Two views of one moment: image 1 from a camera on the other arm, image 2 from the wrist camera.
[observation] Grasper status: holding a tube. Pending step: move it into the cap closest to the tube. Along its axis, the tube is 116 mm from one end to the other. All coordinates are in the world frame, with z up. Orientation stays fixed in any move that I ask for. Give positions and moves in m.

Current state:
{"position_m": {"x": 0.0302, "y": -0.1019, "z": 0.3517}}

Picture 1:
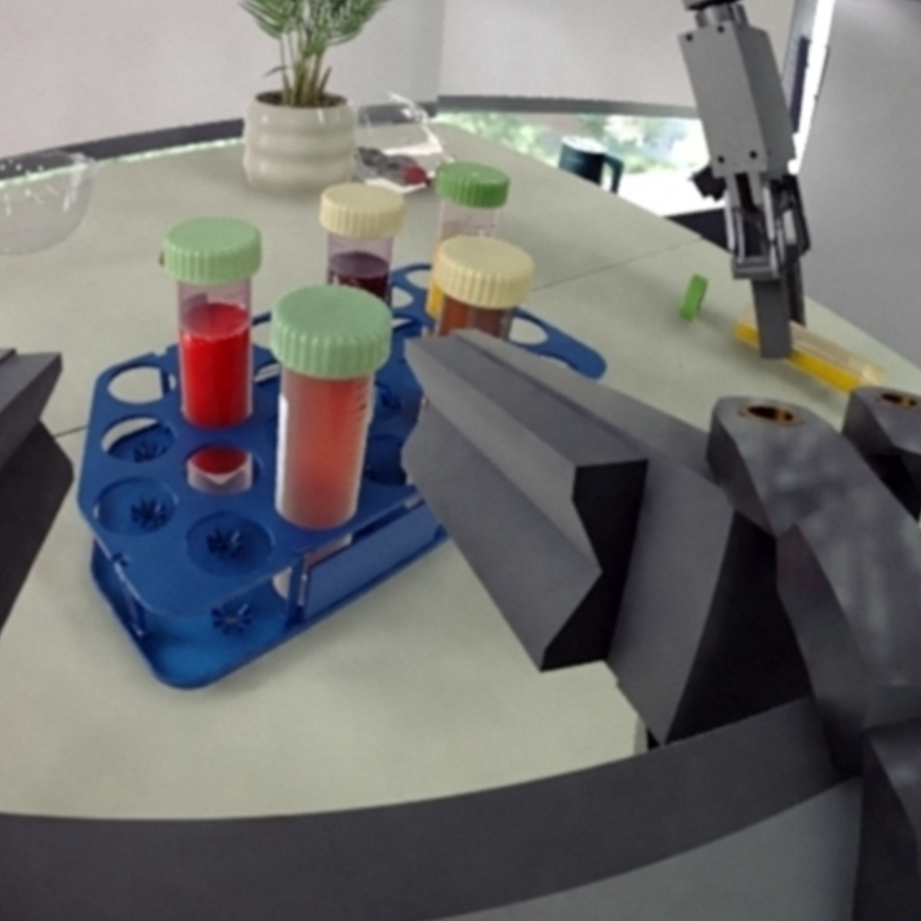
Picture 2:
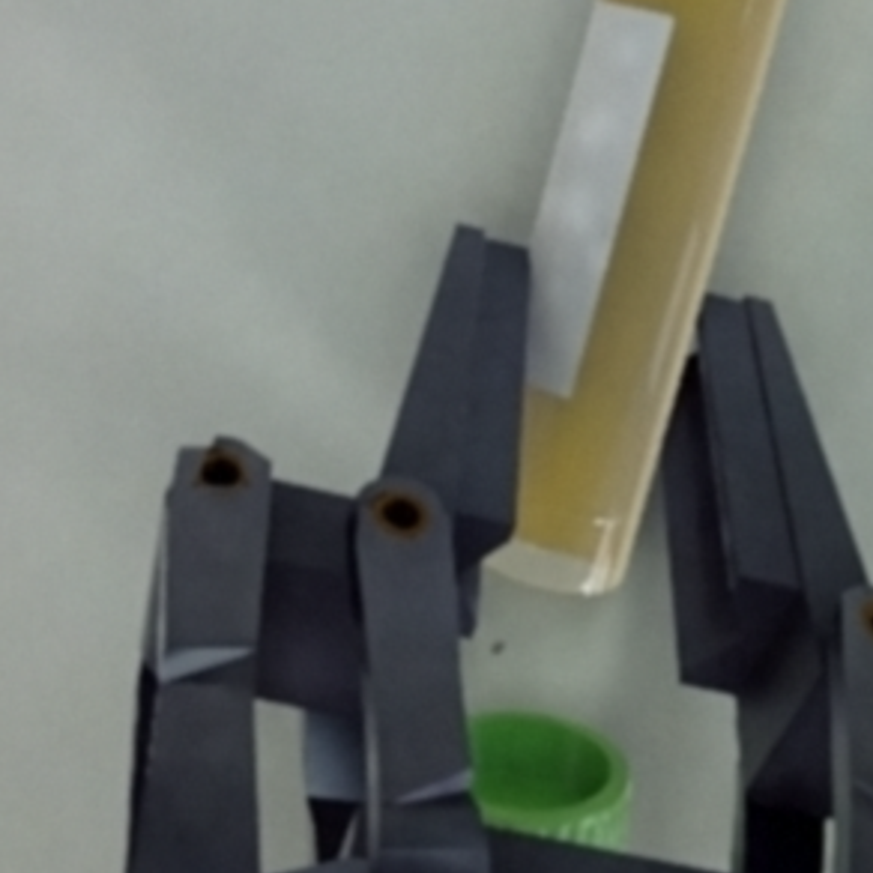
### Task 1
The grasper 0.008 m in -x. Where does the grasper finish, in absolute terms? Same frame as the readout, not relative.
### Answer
{"x": 0.0222, "y": -0.1019, "z": 0.3517}
